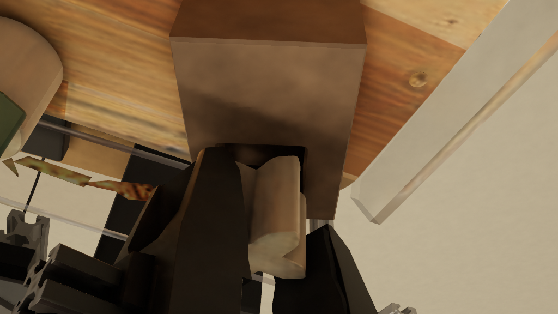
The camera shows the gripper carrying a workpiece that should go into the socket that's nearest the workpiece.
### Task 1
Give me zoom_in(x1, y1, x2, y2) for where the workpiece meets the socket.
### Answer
zoom_in(160, 94, 380, 314)
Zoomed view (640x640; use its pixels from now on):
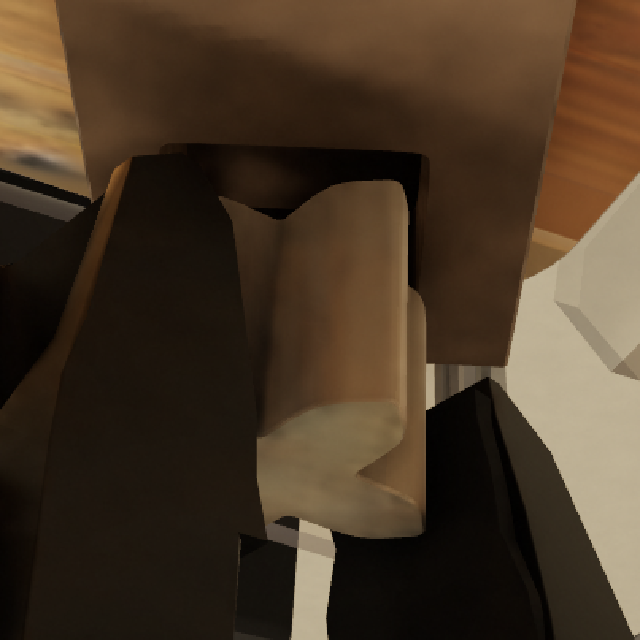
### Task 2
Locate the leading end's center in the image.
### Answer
(292, 263)
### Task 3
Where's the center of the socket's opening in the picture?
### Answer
(295, 233)
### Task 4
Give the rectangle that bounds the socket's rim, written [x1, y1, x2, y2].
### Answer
[156, 141, 432, 314]
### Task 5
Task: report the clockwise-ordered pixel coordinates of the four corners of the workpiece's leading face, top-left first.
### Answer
(141, 192), (403, 175), (428, 326), (198, 338)
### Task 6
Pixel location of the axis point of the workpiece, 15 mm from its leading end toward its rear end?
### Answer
(281, 388)
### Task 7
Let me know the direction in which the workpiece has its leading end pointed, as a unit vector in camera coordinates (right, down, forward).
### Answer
[0.04, -0.74, 0.67]
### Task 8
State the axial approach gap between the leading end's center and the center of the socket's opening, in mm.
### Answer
2.2 mm
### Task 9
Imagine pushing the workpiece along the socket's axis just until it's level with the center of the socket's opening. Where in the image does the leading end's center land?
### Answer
(294, 247)
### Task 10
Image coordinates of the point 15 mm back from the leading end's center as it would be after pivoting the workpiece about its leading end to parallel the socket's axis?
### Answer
(282, 386)
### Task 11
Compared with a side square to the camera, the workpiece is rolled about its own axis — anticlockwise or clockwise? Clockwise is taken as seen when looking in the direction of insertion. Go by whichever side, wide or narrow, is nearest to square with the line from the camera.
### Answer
anticlockwise
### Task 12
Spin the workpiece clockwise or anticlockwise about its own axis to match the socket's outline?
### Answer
clockwise
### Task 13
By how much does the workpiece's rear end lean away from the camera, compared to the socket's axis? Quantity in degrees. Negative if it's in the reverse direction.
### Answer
1
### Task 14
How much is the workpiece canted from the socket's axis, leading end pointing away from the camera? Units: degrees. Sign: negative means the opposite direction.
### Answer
-1
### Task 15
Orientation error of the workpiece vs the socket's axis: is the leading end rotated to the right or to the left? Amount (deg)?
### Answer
0 degrees
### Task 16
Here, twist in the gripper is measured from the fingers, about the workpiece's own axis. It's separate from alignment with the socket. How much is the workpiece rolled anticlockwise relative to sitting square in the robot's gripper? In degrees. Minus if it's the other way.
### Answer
-35
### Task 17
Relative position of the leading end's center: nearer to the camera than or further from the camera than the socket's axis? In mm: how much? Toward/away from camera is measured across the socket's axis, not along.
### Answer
further, 2.1 mm
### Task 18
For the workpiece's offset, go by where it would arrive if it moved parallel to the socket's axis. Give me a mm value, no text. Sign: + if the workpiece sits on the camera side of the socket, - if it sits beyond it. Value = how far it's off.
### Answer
-2.1
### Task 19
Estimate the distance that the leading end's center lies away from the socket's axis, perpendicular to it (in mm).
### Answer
2.1 mm
